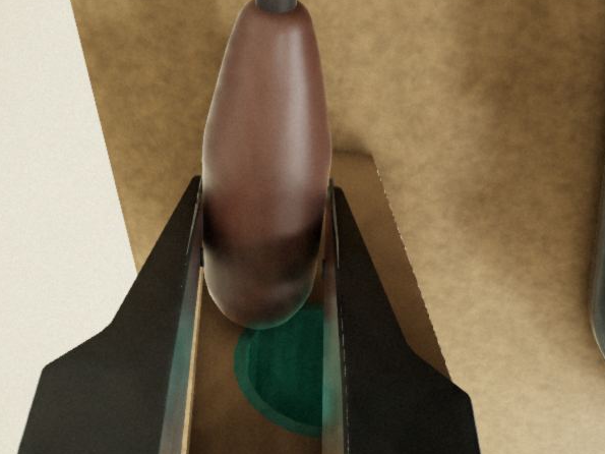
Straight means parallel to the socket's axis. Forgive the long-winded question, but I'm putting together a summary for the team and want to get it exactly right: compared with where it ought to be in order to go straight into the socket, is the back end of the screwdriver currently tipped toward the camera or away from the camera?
Toward

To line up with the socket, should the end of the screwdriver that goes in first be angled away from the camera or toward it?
toward

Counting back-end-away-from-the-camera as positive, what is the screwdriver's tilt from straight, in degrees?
-10 degrees

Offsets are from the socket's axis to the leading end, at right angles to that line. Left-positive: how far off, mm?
10.3 mm

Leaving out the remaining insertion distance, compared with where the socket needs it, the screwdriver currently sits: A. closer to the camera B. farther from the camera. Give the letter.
B

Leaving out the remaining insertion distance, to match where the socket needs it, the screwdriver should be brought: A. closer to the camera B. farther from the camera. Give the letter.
A

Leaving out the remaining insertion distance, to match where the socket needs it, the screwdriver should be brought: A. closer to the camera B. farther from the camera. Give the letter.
A
